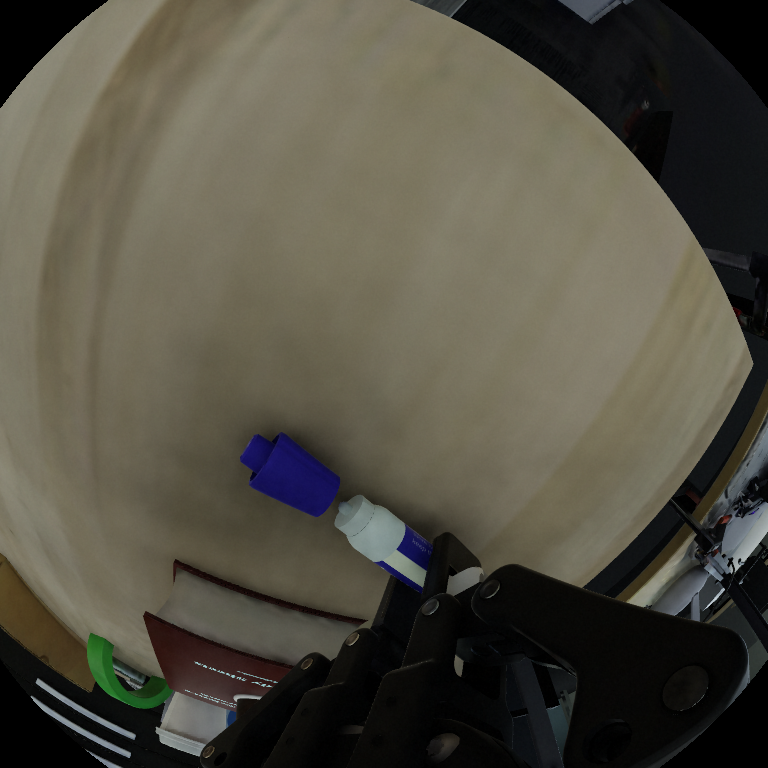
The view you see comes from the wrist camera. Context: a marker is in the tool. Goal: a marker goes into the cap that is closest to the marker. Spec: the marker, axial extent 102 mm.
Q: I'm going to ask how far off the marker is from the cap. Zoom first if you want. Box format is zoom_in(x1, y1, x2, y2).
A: zoom_in(230, 420, 430, 620)
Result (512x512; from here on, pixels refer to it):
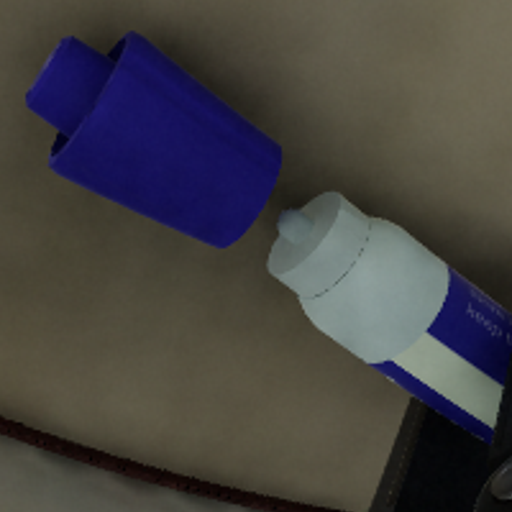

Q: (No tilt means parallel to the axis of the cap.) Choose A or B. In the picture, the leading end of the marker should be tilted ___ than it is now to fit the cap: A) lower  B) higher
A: A

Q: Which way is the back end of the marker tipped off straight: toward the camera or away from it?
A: The back end is tipped toward the camera.

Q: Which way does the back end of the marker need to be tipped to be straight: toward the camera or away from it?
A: The back end needs to be tipped away from the camera.

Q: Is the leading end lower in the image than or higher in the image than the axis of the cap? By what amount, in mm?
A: 0.0 mm

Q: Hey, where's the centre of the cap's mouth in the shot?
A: (245, 194)

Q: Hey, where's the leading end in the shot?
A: (281, 214)

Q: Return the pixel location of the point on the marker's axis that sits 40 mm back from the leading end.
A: (492, 374)

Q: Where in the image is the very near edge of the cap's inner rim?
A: (263, 204)

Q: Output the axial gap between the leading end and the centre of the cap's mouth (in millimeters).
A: 5.4 mm

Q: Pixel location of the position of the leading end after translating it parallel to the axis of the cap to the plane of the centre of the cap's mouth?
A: (245, 194)

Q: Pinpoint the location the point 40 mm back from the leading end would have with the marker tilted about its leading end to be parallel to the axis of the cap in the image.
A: (509, 331)
